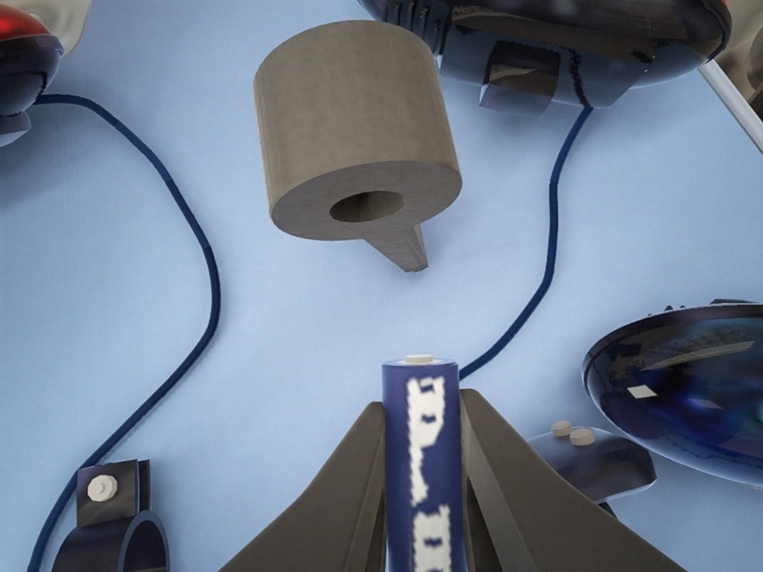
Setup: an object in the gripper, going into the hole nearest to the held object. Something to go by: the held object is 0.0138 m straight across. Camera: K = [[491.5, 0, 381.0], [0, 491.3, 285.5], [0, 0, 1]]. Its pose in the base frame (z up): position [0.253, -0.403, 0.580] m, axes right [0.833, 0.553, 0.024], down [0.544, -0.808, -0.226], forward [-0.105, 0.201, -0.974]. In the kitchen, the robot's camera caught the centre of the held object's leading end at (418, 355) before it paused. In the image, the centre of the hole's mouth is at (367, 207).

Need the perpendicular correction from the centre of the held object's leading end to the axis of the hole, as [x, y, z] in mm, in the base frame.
[-3.1, -2.9, -1.6]
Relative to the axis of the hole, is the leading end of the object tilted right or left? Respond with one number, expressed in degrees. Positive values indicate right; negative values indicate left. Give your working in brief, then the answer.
Leading end at (418, 355)
30 mm back along its center line: (425, 526)
If it were straight, that would be at (453, 534)
The difference has a component of 25.3 px left
At about 5.82 px/mm, that's 25.3 / 5.82 = 4.3 mm
Its rear end leans asin(4.3 / 30) = 8° that way, so its leading end points right
Answer: 8
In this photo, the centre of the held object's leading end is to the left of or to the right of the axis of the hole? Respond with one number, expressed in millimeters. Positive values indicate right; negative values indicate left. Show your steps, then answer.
Leading end at (418, 355), hole at (367, 207)
Gap along the axis ≈ 30.2 mm
Pushed straight in, it lands at (389, 201)
Its miss has a component of 22.4 px right
Scale that way ≈ 5.13 px/mm
Offset = 22.4 / 5.13 = 4.4 mm
Answer: 4.4
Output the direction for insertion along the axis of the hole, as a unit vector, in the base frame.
[-0.69, 0.72, 0.00]
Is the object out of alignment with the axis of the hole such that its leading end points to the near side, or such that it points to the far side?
near side
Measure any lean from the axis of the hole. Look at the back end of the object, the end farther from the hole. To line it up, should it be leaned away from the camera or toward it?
Toward it
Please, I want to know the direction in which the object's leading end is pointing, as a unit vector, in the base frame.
[-0.58, 0.80, 0.18]
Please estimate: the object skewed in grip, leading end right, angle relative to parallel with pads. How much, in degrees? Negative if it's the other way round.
-1
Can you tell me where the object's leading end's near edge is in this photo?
(419, 359)
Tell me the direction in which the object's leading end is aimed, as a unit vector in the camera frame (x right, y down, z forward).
[-0.04, -1.00, 0.05]
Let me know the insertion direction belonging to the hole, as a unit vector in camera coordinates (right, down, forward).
[-0.17, -0.96, 0.22]
